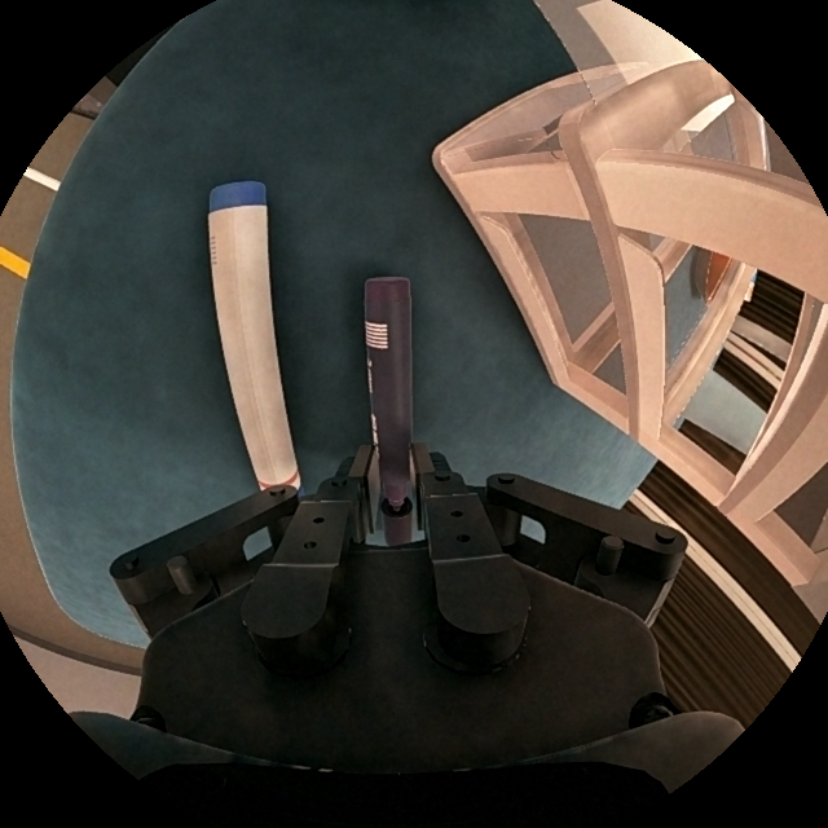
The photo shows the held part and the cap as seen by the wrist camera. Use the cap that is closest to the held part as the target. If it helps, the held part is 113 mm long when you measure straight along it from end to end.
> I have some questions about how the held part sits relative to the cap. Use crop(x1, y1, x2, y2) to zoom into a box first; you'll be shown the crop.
crop(330, 440, 460, 570)
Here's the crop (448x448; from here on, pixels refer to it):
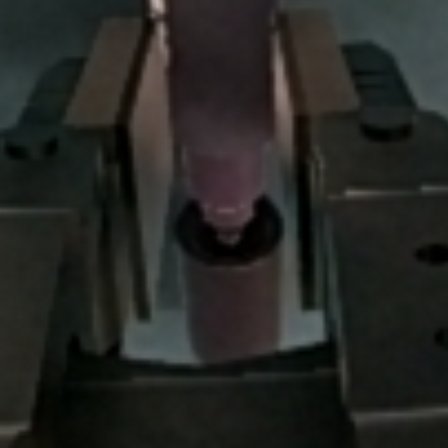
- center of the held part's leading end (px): (229, 241)
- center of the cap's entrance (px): (229, 225)
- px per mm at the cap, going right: 6.3
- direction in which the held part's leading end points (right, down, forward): [0.00, 0.86, 0.51]
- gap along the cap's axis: 2.8 mm
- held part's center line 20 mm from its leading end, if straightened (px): (225, 152)
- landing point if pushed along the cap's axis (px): (230, 252)
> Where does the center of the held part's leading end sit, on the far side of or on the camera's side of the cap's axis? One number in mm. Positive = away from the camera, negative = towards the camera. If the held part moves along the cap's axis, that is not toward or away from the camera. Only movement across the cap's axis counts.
-5.5
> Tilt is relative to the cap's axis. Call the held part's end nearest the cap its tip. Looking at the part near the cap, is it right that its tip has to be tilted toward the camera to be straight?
No
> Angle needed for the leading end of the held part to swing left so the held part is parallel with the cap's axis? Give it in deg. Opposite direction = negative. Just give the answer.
0
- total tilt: 3°
